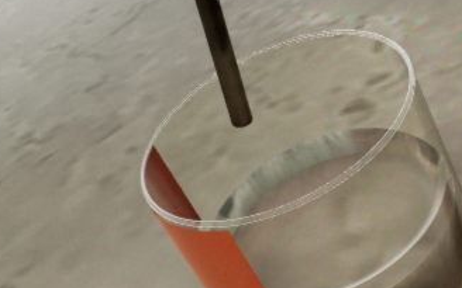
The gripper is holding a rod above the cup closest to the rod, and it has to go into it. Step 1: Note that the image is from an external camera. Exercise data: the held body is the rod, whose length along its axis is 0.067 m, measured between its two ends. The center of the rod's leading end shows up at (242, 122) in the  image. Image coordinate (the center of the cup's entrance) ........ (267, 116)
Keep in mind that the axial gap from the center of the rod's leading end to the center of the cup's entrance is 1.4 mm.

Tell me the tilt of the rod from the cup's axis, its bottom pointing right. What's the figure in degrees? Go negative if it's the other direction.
-11.8
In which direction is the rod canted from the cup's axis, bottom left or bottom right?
Left
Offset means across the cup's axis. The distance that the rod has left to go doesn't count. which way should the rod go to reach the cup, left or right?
right
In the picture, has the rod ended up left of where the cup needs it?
Yes
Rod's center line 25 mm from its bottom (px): (210, 10)
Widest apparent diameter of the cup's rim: 288 px
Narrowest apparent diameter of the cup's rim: 148 px
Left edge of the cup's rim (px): (144, 183)
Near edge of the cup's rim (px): (312, 191)
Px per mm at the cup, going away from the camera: 2.5
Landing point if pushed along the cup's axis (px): (245, 127)
